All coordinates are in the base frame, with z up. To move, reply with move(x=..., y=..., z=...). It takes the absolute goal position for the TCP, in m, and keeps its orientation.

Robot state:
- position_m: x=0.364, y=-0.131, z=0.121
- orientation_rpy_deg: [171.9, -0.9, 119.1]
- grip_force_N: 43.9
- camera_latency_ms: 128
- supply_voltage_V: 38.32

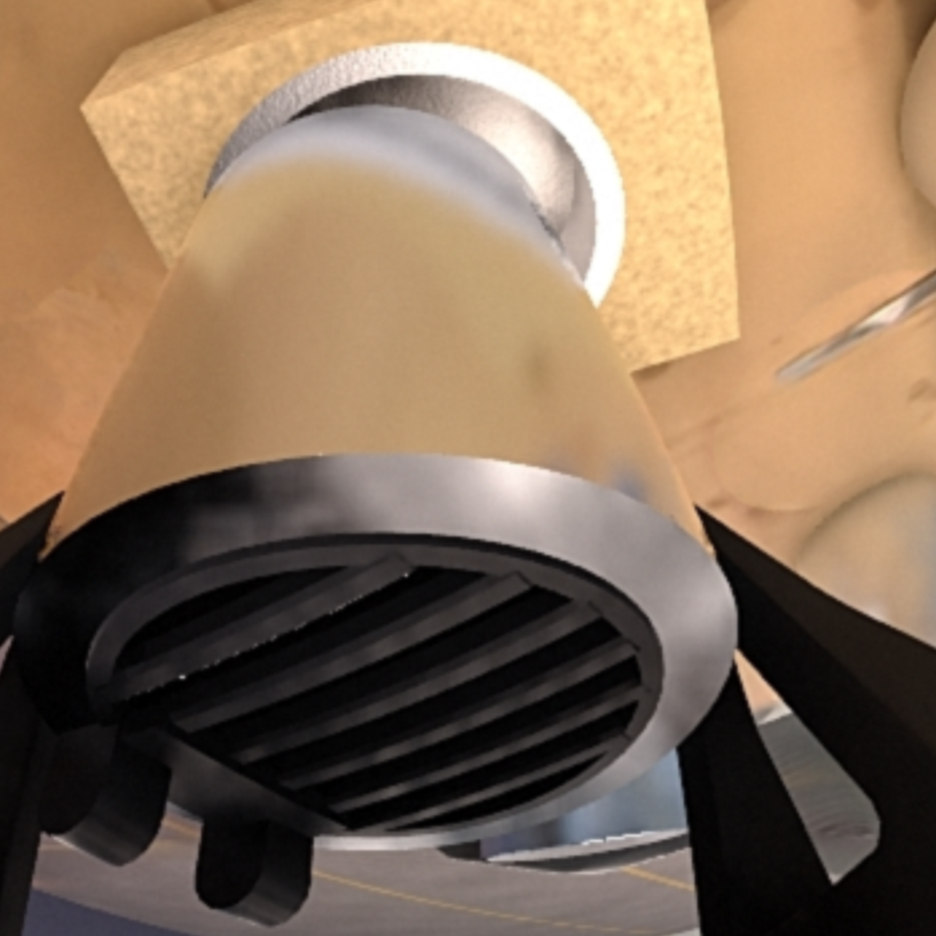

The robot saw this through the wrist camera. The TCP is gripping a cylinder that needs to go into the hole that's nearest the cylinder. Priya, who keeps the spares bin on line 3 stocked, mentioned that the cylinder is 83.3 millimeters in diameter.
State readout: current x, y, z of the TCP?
x=0.364, y=-0.131, z=0.121

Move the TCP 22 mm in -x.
move(x=0.342, y=-0.131, z=0.121)
